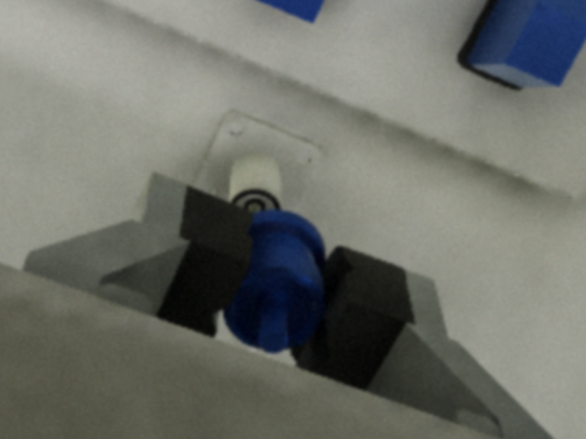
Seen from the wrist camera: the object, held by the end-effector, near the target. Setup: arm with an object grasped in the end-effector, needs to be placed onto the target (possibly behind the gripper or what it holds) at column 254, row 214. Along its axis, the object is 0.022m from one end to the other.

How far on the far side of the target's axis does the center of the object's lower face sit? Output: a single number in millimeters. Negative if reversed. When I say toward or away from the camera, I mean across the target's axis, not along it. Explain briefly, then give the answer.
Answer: Leading end at (274, 252), target at (254, 214)
Gap along the axis ≈ 16.4 mm
Pushed straight on, it lands at (274, 201)
Its miss has a component of 12.9 px closer to the camera
Scale that way ≈ 5.71 px/mm
Offset = 12.9 / 5.71 = 2.3 mm
Answer: -2.3
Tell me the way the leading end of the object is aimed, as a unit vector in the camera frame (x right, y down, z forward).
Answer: [-0.04, -0.51, 0.86]
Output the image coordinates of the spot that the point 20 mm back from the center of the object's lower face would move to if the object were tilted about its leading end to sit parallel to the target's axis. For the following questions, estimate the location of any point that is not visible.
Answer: (274, 328)
